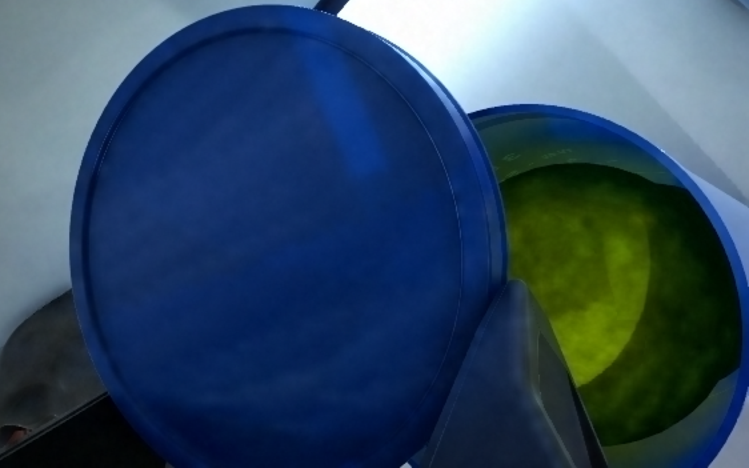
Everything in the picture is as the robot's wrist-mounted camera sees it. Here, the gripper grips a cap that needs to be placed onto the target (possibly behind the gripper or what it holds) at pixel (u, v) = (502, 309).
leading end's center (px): [274, 249]
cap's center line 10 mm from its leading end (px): [240, 253]
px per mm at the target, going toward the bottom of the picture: 5.6
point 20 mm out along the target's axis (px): [450, 317]
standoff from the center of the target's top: 31 mm
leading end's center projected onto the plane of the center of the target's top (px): [376, 250]
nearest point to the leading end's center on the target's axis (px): [412, 324]

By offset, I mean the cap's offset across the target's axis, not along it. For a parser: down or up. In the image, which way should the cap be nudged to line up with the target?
down

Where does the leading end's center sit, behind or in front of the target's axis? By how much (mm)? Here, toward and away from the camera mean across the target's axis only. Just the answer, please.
27 mm behind

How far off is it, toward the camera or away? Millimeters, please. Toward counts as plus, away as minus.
-27 mm

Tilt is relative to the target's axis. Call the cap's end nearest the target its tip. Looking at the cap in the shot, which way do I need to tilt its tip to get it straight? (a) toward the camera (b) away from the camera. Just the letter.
a

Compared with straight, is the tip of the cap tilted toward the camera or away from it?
The tip is tilted 11° away from the camera.
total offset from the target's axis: 29 mm
